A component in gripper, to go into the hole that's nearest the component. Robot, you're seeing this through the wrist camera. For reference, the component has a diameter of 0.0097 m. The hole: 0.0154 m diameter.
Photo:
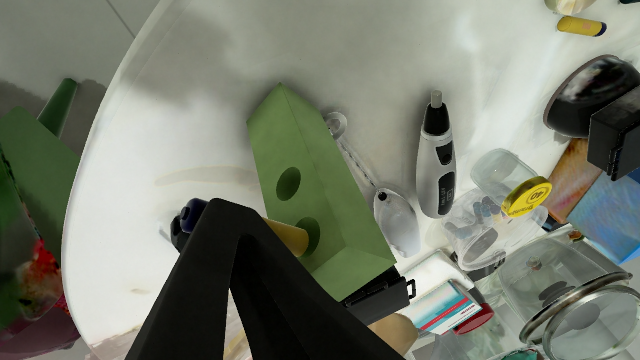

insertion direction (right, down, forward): [0.67, 0.34, 0.66]
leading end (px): [301, 243]
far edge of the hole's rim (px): [291, 233]
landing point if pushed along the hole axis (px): [306, 244]
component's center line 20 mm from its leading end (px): [252, 230]
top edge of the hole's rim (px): [310, 216]
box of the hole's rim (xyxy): [290, 216, 320, 258]
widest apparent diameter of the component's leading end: 28 px
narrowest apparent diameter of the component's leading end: 17 px
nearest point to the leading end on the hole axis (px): [299, 235]
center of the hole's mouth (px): [304, 237]
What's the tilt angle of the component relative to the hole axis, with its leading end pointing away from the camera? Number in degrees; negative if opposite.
-4
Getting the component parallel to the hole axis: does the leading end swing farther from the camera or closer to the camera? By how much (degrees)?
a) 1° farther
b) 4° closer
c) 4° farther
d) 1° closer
c
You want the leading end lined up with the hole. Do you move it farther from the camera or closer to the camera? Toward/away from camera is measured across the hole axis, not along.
farther
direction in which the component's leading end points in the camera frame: [0.73, 0.32, 0.60]
